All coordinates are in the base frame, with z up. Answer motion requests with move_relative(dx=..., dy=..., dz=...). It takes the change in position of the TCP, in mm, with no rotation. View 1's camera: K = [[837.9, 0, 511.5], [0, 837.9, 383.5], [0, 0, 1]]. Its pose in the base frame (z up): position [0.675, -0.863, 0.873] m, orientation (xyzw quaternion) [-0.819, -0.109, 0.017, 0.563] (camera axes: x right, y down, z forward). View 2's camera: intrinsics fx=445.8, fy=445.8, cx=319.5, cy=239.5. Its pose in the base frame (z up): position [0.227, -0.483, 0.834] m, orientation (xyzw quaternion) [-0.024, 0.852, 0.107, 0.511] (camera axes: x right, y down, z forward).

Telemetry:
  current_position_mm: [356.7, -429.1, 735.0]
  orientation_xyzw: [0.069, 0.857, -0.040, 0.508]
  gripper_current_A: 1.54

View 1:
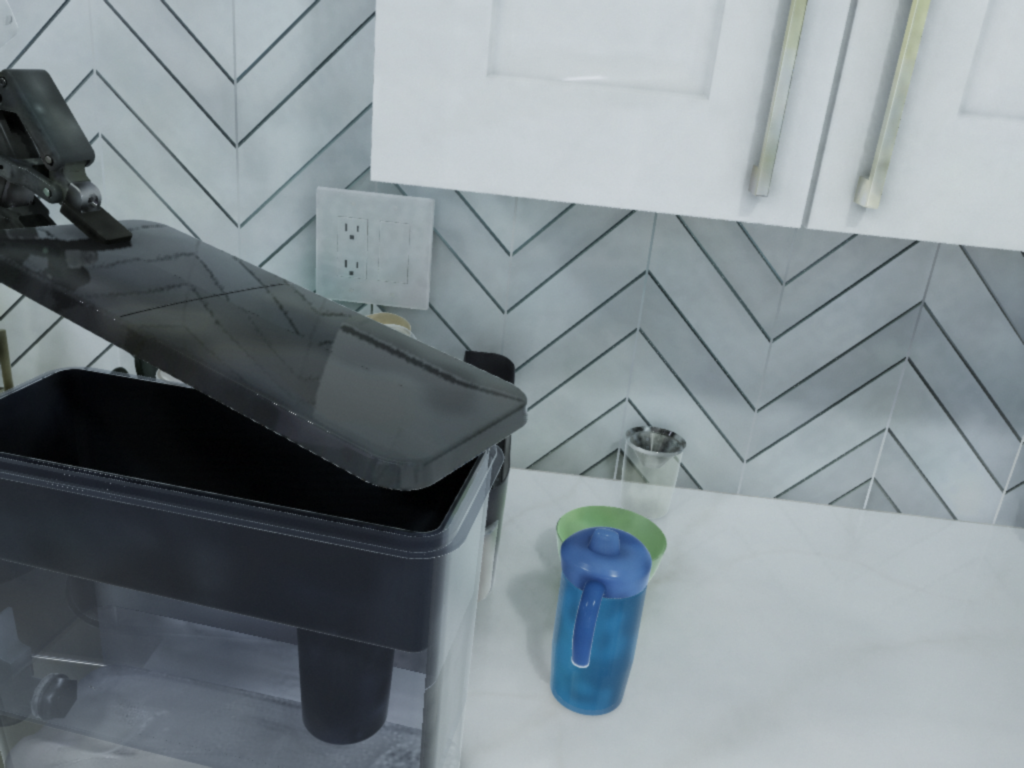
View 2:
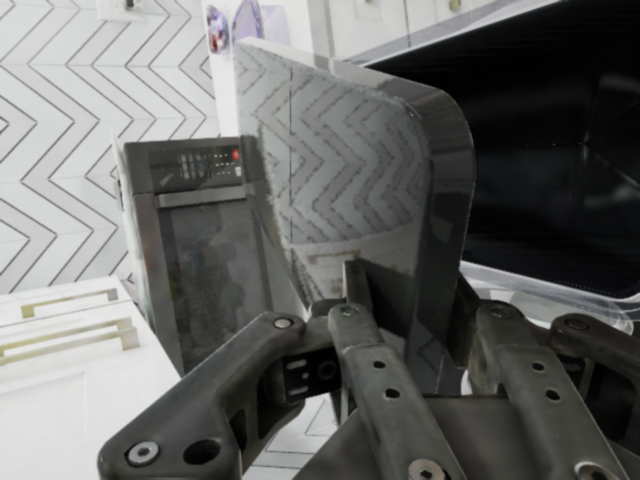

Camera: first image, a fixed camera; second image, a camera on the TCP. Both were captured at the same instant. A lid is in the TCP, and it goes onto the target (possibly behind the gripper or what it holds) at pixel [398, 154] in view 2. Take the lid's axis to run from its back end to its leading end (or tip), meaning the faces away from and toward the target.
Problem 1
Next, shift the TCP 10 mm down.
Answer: move_relative(dx=0.0, dy=0.0, dz=-10.0)
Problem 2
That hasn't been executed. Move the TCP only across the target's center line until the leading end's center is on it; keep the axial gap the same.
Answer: move_relative(dx=-12.4, dy=-6.2, dz=0.0)
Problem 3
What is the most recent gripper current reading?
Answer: 1.54 A
